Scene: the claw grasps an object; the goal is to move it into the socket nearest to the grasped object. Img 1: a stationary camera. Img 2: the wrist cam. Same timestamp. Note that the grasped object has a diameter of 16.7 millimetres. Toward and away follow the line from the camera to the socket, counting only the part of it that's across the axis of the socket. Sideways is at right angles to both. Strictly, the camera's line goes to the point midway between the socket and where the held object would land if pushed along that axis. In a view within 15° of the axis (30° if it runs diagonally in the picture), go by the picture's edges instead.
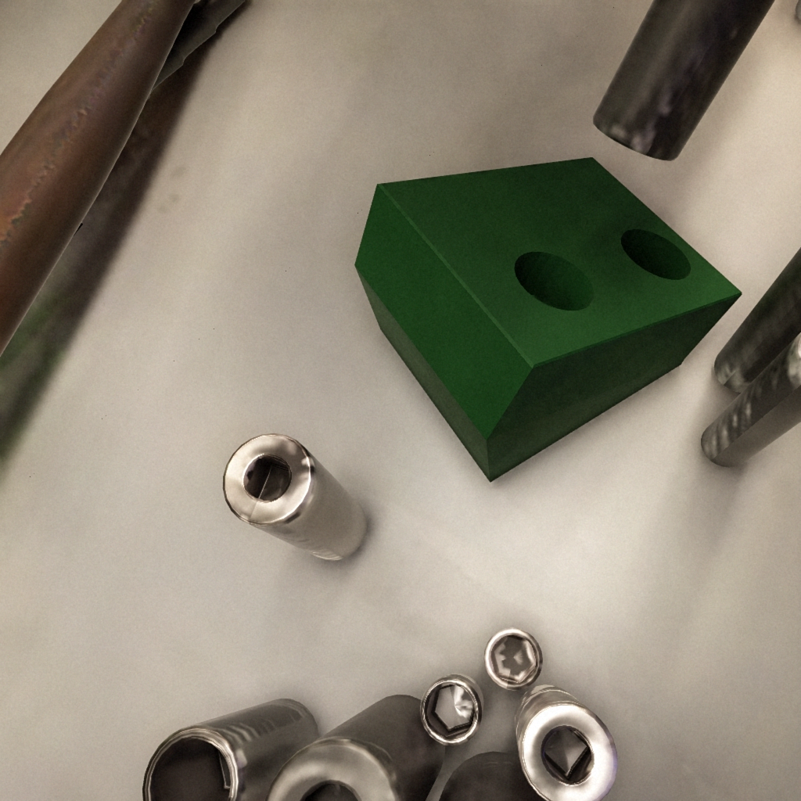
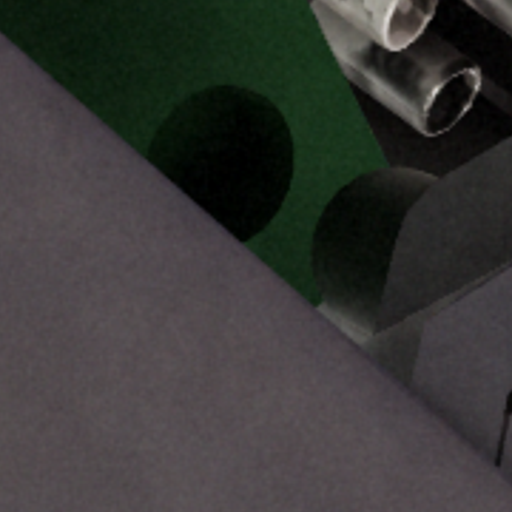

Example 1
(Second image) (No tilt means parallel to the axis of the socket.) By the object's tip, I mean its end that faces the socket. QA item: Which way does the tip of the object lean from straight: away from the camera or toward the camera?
The tip leans 11° away from the camera.

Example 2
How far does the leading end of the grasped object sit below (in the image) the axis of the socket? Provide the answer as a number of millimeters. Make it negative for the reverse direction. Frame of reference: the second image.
1

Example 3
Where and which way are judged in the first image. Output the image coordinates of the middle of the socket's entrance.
[554, 280]

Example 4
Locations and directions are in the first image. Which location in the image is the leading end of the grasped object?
[632, 141]

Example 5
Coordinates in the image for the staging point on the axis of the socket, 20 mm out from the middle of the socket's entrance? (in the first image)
[599, 203]

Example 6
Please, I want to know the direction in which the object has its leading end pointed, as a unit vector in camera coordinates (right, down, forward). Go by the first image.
[-0.33, 0.72, 0.60]

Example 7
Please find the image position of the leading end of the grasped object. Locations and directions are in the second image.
[385, 247]

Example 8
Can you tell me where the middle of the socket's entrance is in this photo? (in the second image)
[220, 168]

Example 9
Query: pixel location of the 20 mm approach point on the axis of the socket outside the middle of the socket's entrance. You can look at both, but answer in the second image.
[317, 211]

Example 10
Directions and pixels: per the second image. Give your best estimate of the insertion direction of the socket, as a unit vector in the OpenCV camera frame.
[-0.63, -0.26, 0.74]

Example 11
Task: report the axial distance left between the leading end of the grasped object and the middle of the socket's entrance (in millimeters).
33 mm

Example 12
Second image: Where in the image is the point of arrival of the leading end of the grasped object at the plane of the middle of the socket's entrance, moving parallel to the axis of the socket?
[218, 173]

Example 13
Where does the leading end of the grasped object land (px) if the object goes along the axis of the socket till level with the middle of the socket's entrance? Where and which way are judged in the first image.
[552, 278]
